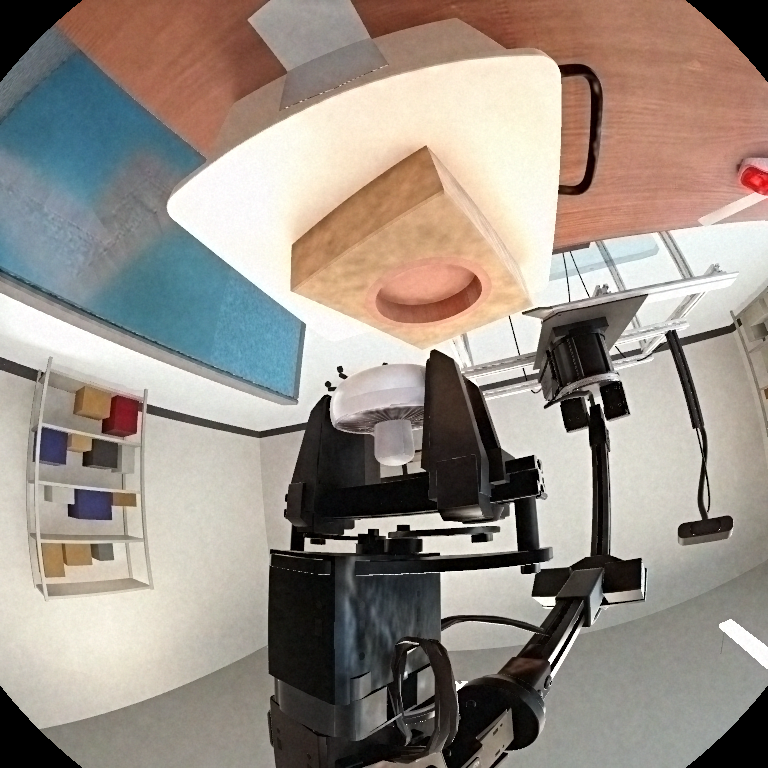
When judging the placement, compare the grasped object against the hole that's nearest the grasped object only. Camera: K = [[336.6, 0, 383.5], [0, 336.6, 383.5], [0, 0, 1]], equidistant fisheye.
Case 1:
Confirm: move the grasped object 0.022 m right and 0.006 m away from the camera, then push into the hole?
Yes. It's already straight, so go ahead.
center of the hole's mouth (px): [429, 297]
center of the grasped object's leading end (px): [389, 378]
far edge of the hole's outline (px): [430, 322]
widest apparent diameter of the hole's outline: 108 px
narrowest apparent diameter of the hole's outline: 57 px
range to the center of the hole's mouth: 15.0 cm
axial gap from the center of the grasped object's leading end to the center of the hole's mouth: 0.036 m
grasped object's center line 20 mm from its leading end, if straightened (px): [396, 429]
